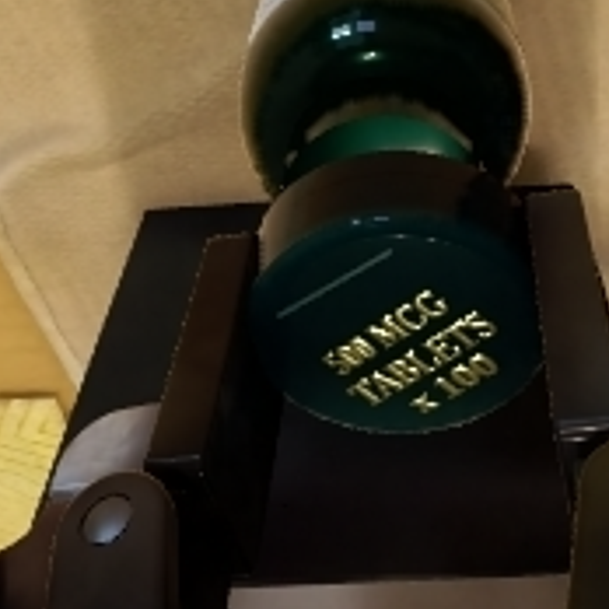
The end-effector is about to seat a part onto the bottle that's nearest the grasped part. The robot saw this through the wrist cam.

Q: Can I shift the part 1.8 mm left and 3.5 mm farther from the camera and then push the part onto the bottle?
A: Not yet. That move goes the wrong way. Tilt the part's rear end 4° closer to the camera, pivoting on its leading end. Shift the part 1.8 mm left and 3.5 mm closer to the camera. Then guide it straight on.

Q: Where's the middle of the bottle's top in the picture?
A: (384, 204)

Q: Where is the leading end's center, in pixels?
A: (397, 260)

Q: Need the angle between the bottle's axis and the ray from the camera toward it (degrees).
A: 37°

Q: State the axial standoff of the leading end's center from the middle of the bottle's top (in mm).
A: 8.0 mm

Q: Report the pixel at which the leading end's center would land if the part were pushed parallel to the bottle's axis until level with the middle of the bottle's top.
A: (396, 224)

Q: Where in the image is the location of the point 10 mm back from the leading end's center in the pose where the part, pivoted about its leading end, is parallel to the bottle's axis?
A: (398, 311)
